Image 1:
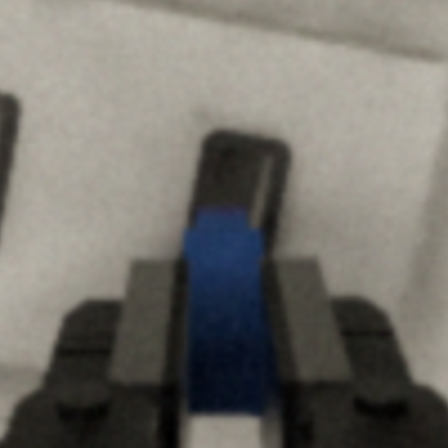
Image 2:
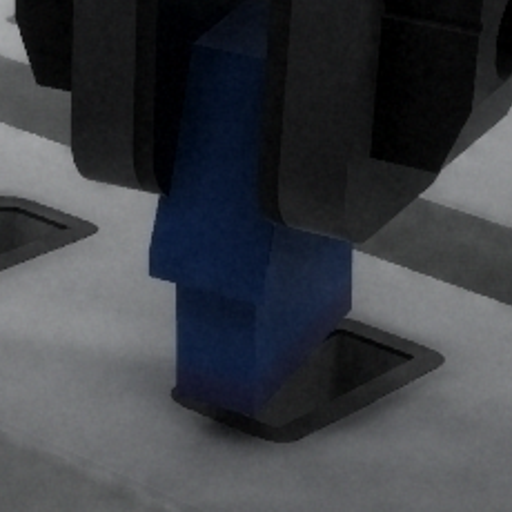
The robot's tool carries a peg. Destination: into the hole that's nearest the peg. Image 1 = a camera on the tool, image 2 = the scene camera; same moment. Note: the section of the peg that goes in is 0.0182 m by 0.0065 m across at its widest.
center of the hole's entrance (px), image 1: (232, 221)
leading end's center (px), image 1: (221, 271)
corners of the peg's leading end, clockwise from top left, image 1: (196, 206), (247, 206), (245, 333), (196, 333)
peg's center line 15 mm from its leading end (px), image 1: (223, 327)
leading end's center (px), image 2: (266, 350)
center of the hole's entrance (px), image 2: (310, 376)
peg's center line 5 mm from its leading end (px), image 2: (267, 292)
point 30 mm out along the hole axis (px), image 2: (348, 8)
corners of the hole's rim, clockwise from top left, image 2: (197, 395), (339, 327), (417, 356), (277, 429)
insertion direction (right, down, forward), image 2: [-0.07, 0.97, 0.25]
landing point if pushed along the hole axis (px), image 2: (261, 395)
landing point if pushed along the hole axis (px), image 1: (220, 262)
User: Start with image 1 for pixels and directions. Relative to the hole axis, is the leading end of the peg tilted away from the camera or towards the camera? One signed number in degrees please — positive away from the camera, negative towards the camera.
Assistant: -7
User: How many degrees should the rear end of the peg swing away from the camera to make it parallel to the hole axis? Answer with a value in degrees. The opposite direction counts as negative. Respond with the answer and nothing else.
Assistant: -7
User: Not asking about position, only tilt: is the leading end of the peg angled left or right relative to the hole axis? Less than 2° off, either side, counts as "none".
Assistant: right
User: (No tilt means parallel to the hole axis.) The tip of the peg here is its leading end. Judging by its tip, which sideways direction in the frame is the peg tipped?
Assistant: Right
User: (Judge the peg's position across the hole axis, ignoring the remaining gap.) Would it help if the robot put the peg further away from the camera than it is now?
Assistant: No
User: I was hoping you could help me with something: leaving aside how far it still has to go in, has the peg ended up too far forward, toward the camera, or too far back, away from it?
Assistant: back
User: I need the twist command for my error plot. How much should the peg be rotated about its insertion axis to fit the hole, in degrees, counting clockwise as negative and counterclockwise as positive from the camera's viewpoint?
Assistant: -11°
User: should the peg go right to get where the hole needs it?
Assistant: yes
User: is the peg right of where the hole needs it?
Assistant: no
